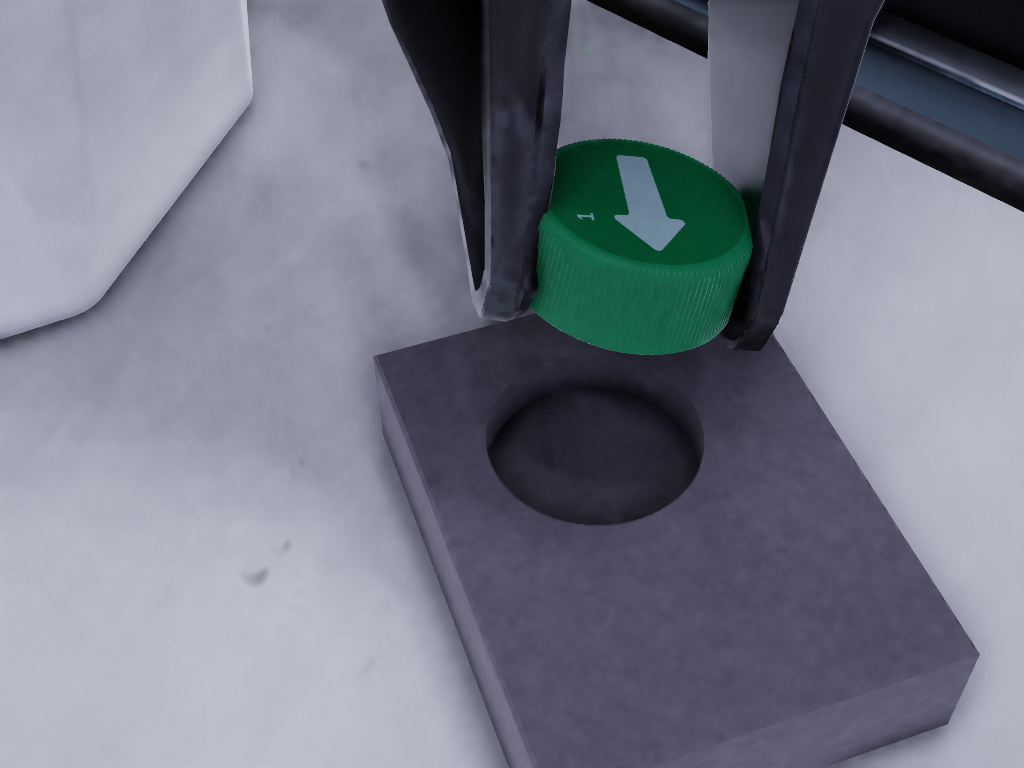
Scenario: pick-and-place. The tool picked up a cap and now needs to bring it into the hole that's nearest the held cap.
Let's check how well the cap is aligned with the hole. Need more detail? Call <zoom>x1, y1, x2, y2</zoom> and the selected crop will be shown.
<zoom>270, 0, 870, 600</zoom>
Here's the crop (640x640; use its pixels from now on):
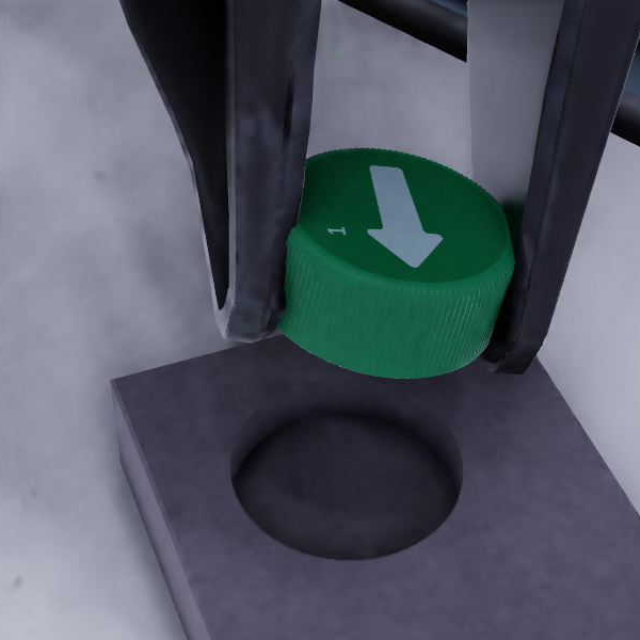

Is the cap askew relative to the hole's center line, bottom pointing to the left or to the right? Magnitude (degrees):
left, 10°

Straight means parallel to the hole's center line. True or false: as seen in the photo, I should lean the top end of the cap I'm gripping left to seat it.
True

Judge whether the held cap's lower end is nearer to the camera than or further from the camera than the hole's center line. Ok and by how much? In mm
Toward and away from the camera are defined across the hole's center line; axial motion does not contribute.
further, 2.7 mm

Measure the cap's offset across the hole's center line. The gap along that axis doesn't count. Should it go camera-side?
Yes.

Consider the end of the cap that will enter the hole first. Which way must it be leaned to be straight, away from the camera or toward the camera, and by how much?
Away from the camera, 8°

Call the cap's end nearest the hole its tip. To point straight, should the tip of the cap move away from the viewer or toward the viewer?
away

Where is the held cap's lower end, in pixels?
(374, 297)

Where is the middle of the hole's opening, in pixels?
(346, 464)

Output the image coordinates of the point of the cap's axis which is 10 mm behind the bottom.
(393, 231)

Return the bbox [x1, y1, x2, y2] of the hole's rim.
[230, 378, 462, 559]

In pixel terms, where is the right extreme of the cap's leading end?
(494, 321)

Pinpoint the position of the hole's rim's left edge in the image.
(230, 457)

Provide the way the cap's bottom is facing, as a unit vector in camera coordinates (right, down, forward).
[-0.17, 0.73, 0.66]

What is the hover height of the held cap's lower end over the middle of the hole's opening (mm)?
29.3 mm

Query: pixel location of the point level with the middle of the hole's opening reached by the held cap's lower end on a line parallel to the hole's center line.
(364, 450)

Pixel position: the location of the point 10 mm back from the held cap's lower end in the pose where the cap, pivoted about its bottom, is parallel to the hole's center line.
(378, 237)
